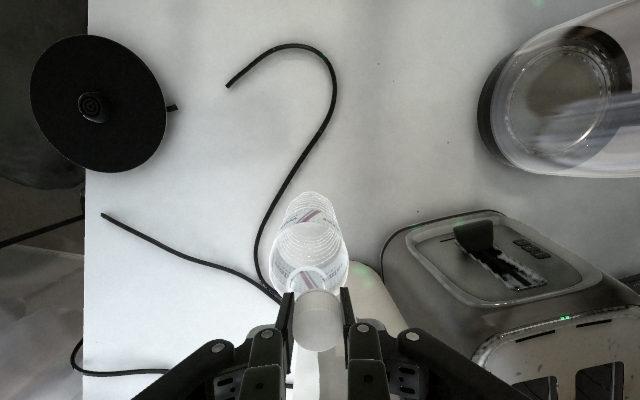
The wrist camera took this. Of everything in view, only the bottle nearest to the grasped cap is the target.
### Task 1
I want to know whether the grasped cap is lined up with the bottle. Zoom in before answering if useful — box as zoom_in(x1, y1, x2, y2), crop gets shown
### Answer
zoom_in(260, 260, 370, 370)
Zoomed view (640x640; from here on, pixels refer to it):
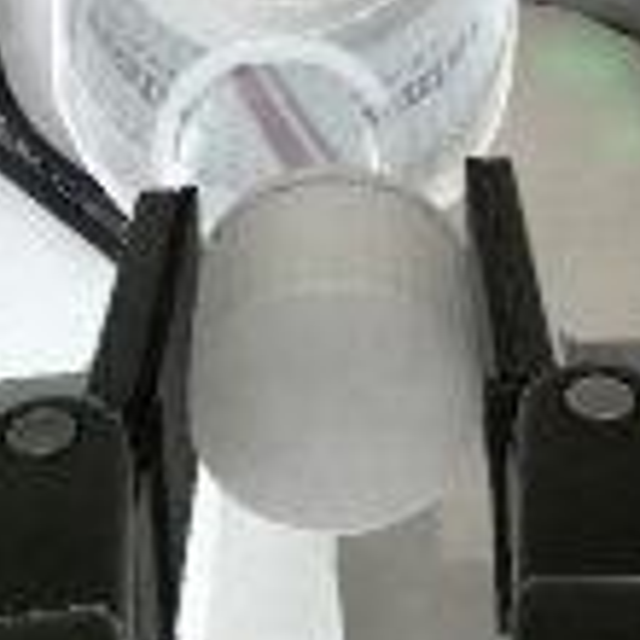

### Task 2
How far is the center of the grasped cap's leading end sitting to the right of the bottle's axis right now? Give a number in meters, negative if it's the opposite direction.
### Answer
0.0060

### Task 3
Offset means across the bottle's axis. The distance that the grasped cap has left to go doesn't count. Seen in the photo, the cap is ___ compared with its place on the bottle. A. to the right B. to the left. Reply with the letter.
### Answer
A

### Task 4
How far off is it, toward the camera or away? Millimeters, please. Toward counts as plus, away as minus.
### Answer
-2.4 mm

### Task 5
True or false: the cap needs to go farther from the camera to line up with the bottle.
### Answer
False
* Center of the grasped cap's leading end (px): (332, 285)
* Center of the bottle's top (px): (273, 242)
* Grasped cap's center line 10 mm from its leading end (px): (334, 353)
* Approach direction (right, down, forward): [-0.02, -0.22, 0.97]
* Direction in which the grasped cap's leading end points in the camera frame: [-0.02, -0.23, 0.97]
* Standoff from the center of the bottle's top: 0.0037 m
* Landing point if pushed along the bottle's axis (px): (332, 262)
